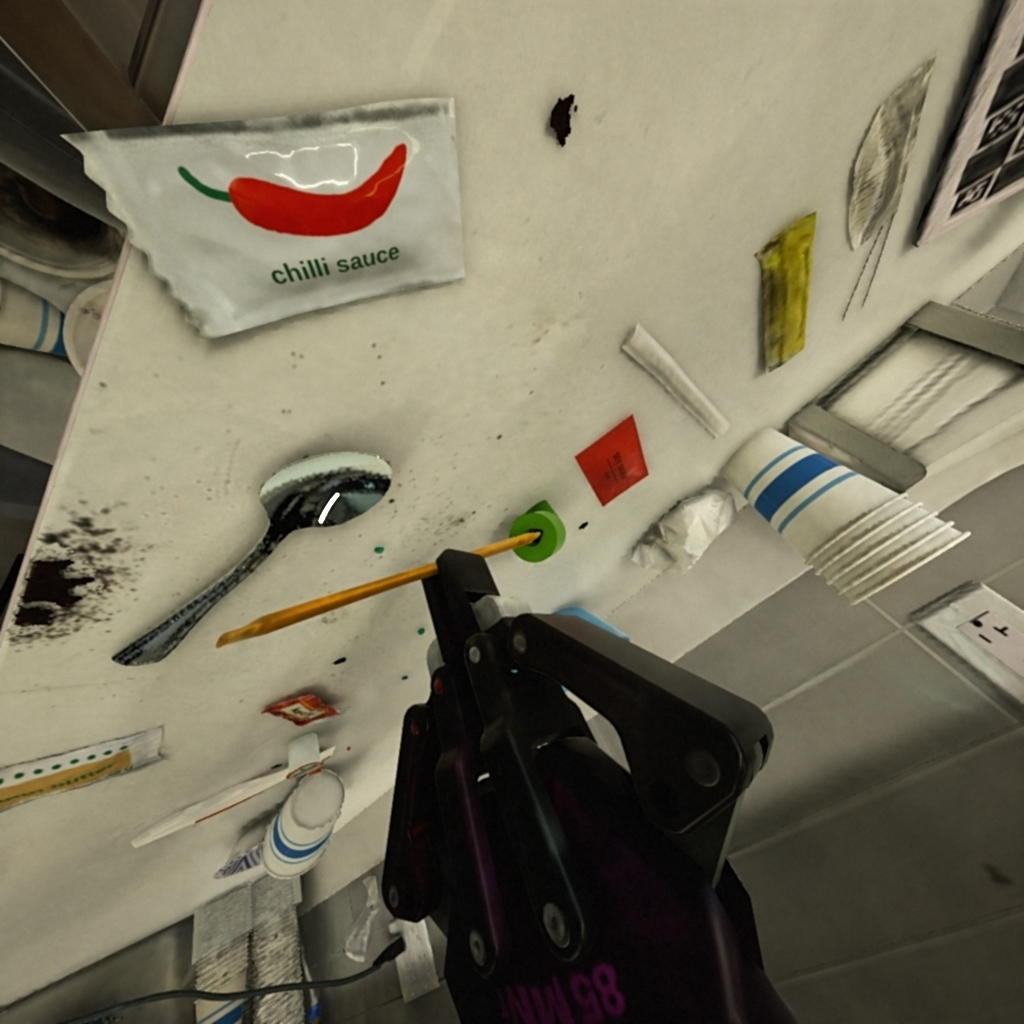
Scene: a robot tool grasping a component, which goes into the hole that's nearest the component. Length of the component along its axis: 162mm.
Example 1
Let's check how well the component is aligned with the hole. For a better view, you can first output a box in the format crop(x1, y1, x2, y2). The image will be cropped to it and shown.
crop(500, 480, 600, 580)
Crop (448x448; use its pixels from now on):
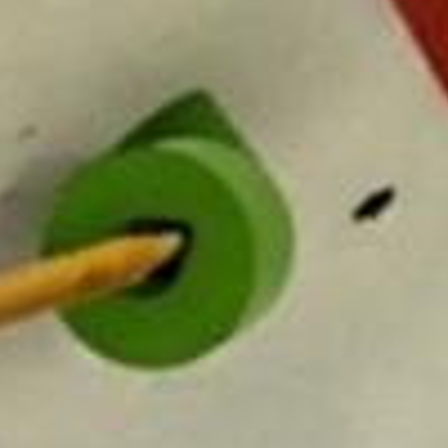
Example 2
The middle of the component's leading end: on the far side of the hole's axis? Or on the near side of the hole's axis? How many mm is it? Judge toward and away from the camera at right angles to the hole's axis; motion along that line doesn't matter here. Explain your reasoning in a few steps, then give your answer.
Leading end at [155, 251], hole at [145, 258]
Gap along the axis ≈ 10.7 mm
Pushed straight in, it lands at [175, 244]
Its miss has a component of 33.3 px to the near side
Scale that way ≈ 6.59 px/mm
Offset = 33.3 / 6.59 = 5.1 mm
Answer: Near side, 5.1 mm
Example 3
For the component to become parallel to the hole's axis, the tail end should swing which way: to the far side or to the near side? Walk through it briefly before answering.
If it were straight, the component would be seen about 17° from end-on
It's seen about 27° from end-on
Its tail end leans 27 - 17 = 10° to the far side, so its leading end points to the near side
Answer: Near side
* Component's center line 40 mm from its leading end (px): [8, 299]
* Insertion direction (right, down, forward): [0.34, -0.03, 0.94]
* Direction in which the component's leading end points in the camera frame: [0.48, -0.08, 0.87]
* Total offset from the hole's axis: 5.1 mm
